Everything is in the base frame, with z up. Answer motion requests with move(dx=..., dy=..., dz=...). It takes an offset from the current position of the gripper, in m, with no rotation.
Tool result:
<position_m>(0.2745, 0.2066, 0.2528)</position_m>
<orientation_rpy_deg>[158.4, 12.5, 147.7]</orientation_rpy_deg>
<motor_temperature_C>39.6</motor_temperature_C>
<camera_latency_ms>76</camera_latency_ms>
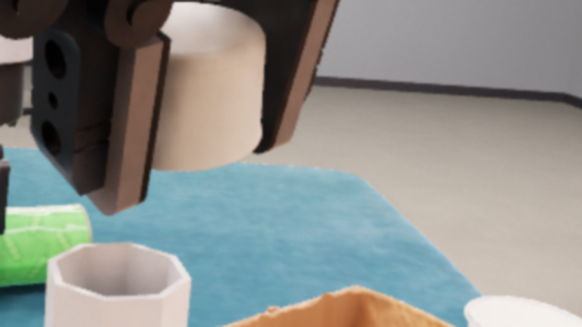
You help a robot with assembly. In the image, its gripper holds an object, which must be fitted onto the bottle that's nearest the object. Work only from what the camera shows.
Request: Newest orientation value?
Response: [158.4, 12.5, 147.7]
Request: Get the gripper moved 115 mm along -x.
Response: move(dx=-0.1150, dy=0.0000, dz=0.0000)
